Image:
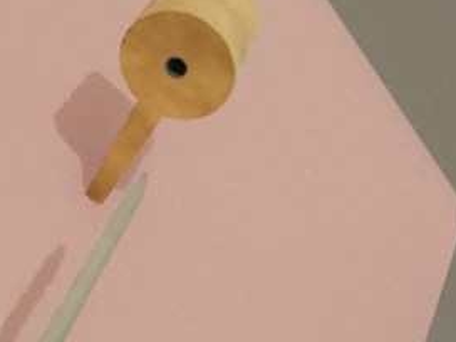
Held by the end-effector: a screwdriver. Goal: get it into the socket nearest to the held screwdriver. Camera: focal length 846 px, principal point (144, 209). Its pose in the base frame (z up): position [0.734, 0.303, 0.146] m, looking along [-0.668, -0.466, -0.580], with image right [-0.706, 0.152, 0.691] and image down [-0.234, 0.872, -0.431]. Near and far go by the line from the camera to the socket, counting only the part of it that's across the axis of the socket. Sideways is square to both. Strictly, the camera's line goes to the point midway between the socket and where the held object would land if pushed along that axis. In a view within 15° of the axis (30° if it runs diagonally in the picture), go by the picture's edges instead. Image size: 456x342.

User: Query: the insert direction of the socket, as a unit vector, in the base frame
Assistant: [-0.60, -0.80, 0.00]

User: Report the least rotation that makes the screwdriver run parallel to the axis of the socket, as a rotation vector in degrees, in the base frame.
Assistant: [-1, 1, 0]

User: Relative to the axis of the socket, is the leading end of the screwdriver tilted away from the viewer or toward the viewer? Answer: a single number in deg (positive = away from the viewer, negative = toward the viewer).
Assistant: 1

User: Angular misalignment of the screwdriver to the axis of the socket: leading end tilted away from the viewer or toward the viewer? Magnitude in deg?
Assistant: 1° away

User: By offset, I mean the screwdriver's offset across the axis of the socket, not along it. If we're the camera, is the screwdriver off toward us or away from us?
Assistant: away from us

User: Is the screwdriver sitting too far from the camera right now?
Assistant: Yes

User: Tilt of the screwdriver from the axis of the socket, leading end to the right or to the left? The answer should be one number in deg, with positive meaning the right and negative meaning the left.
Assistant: 0

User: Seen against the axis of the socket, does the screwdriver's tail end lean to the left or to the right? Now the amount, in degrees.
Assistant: 0°
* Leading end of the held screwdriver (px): (145, 174)
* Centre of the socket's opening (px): (176, 67)
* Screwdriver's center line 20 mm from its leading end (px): (115, 226)
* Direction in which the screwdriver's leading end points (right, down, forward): [0.29, -0.55, 0.78]
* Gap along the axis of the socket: 32.0 mm
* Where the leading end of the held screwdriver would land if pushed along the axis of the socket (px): (184, 106)
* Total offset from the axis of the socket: 10.6 mm
